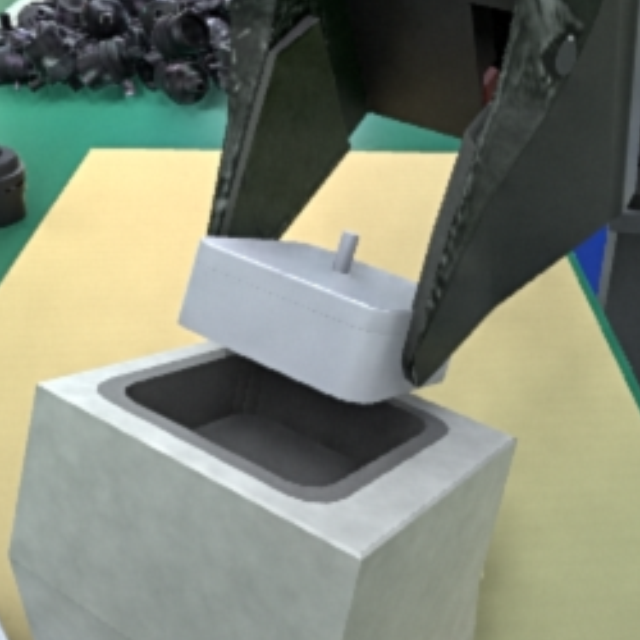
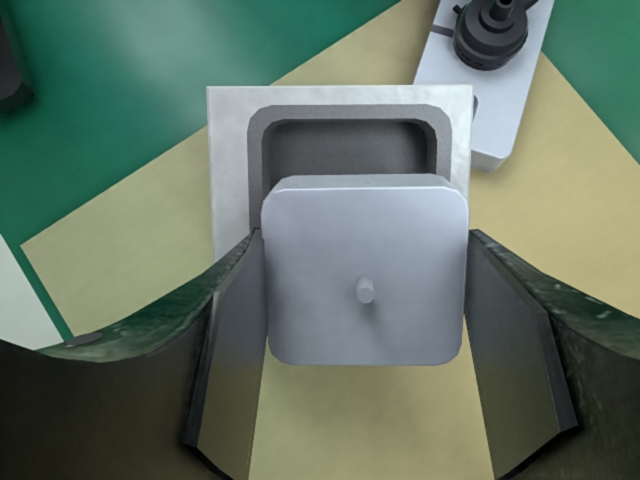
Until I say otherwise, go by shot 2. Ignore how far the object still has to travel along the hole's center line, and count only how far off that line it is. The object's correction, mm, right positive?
-4.1 mm

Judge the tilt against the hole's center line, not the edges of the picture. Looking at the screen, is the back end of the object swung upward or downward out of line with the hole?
downward

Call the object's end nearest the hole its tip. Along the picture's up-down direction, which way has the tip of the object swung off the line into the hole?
Upward

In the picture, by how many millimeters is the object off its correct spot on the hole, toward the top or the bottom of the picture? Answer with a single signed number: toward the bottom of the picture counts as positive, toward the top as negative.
+16.3 mm

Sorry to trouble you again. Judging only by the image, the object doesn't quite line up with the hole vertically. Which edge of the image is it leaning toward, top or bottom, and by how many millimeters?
Bottom, 16.3 mm
